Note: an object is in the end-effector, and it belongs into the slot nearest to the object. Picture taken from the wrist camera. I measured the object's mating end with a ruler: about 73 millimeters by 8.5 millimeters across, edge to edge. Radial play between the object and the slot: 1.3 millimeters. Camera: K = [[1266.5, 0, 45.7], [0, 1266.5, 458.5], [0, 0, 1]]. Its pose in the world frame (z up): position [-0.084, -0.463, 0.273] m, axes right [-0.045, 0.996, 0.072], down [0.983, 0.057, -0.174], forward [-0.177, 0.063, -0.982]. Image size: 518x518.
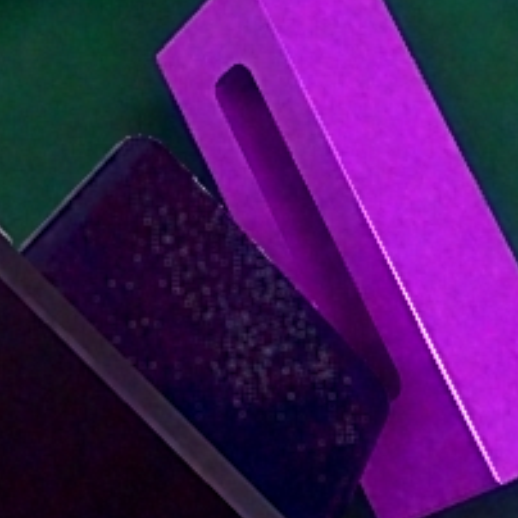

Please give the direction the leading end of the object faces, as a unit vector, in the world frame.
[-0.72, 0.45, -0.52]
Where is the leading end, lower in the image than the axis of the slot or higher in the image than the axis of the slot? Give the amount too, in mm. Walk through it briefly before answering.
Leading end at [262, 271], slot at [305, 234]
Gap along the axis ≈ 18.1 mm
Pushed straight in, it lands at [324, 254]
Its miss has a component of 24.6 px down in the image
Scale that way ≈ 5.02 px/mm
Offset = 24.6 / 5.02 = 4.9 mm
Answer: lower, 4.9 mm
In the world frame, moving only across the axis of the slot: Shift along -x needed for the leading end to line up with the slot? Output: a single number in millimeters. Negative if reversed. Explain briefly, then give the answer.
Move down in the image ≈ -4.9 mm, along [0.92, 0.31, -0.26]
Move farther from the camera ≈ 3.5 mm, along [-0.07, -0.52, -0.85]
x: -4.9 × 0.92 + 3.5 × -0.07 = -4.8 mm
Answer: 4.8
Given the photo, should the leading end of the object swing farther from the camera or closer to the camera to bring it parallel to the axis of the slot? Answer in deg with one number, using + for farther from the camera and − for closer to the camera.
-16
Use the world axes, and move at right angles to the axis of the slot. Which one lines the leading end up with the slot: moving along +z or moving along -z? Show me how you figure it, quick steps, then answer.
Move down in the image ≈ -4.9 mm, along [0.92, 0.31, -0.26]
Move farther from the camera ≈ 3.5 mm, along [-0.07, -0.52, -0.85]
z: -4.9 × -0.26 + 3.5 × -0.85 = -1.7 mm
Answer: -z
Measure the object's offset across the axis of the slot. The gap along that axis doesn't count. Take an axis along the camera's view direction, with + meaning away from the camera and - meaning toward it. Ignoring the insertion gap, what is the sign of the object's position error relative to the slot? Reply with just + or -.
-
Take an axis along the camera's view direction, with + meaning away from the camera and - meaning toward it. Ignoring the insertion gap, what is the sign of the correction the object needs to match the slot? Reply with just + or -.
+
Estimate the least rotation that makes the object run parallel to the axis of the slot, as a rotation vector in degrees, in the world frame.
[13, -7, -24]
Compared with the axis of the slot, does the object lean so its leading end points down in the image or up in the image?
up
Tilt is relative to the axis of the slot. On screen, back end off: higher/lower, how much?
Lower, 23°
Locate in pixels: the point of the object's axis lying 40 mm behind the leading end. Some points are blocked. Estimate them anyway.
[185, 387]
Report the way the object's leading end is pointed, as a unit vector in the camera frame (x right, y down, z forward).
[0.44, -0.59, 0.67]
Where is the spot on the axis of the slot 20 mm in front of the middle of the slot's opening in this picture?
[236, 251]
